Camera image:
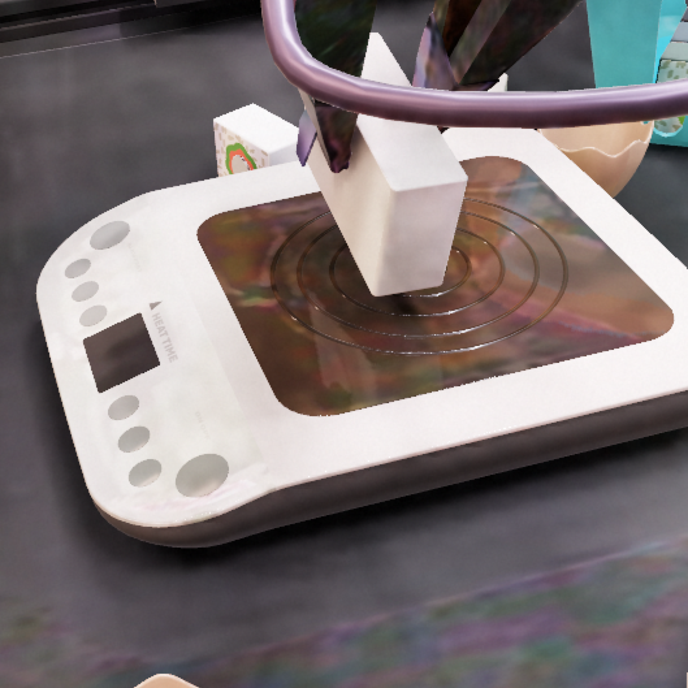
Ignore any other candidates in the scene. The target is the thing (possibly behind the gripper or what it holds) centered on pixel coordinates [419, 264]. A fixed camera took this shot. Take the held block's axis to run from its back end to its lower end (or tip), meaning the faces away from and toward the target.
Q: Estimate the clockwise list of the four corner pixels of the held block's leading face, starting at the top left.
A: (298, 147), (362, 138), (443, 286), (373, 298)
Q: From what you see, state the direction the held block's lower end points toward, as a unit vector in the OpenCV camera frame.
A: [-0.01, 0.61, 0.79]
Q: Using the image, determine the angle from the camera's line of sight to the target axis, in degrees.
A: 57.5°
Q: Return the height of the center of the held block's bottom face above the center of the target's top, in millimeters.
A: 17.7 mm
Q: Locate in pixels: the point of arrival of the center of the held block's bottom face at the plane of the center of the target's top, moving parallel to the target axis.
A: (367, 265)
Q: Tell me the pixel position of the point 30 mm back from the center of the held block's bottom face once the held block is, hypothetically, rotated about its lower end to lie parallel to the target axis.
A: (367, 116)
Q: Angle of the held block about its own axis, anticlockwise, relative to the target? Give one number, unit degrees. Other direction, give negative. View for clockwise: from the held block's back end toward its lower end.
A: 0.0
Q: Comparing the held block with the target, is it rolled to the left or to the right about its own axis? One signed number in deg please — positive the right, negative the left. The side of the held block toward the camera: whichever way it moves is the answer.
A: 0.0
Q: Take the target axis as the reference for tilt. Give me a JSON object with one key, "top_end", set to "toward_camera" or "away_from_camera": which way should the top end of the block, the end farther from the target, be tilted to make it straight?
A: {"top_end": "away_from_camera"}
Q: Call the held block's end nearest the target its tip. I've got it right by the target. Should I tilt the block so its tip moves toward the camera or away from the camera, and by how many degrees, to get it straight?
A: Tip toward the camera, 9.0°
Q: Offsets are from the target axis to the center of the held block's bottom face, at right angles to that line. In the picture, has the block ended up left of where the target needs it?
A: Yes
